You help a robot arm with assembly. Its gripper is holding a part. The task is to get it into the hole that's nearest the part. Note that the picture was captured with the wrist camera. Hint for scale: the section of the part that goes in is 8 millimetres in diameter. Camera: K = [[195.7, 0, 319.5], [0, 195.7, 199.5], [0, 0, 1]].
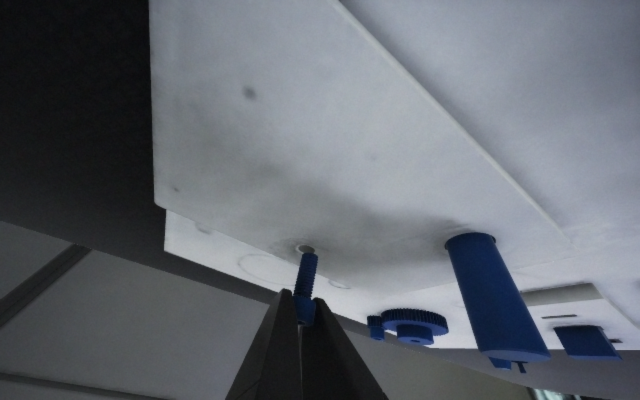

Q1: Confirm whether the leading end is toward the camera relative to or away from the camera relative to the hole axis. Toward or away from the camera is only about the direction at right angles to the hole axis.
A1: toward
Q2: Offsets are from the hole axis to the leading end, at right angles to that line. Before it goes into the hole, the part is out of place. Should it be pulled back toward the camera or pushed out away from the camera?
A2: Pushed out
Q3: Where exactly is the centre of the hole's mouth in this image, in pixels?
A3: (306, 249)
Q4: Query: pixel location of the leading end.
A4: (310, 256)
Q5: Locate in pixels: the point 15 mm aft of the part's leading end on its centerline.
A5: (303, 288)
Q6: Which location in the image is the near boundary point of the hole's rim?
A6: (307, 245)
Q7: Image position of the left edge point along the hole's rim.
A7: (298, 248)
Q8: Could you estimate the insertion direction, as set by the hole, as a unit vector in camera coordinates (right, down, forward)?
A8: [0.16, -0.73, 0.67]
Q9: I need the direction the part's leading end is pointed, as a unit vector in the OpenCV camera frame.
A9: [0.15, -0.73, 0.67]
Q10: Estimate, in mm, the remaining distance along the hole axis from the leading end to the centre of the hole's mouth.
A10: 7.1 mm
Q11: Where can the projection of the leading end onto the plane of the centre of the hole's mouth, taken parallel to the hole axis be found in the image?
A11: (312, 243)
